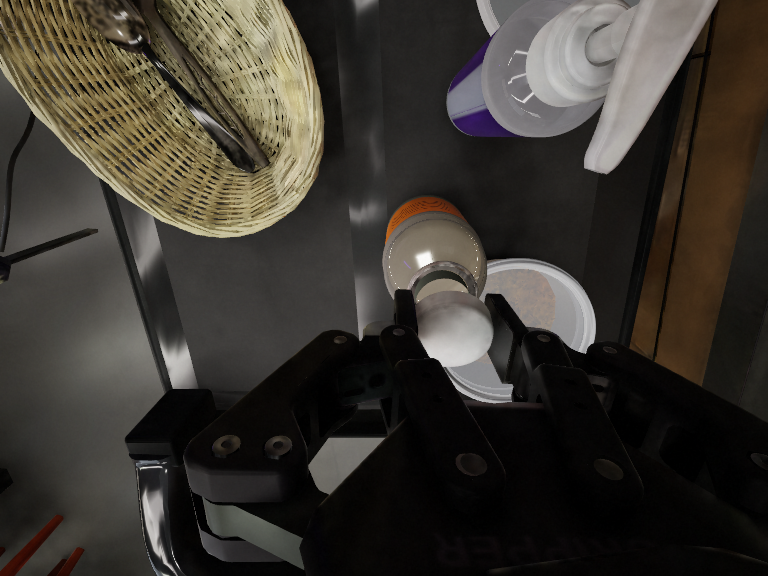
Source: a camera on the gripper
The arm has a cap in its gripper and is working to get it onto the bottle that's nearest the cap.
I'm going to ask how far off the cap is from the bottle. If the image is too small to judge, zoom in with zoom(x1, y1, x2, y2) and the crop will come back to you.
zoom(320, 220, 510, 410)
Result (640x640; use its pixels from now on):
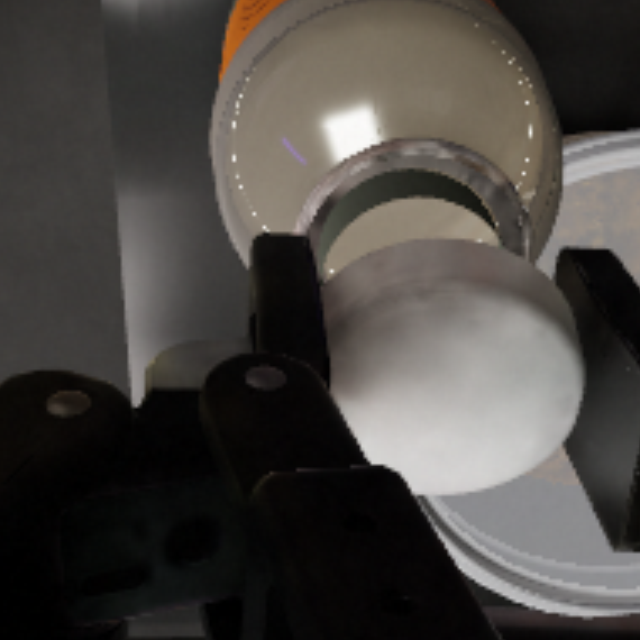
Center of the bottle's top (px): [416, 265]
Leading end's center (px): [434, 348]
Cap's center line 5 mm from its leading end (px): [437, 376]
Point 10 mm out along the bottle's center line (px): [424, 295]
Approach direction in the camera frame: [0.04, -0.37, 0.93]
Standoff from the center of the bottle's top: 24.3 mm
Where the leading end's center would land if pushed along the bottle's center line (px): [415, 270]

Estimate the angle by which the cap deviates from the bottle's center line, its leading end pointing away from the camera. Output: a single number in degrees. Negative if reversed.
-15

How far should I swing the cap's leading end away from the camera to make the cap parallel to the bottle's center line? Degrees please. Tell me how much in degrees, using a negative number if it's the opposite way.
15

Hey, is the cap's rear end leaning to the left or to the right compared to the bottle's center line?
Left
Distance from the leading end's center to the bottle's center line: 0.8 mm
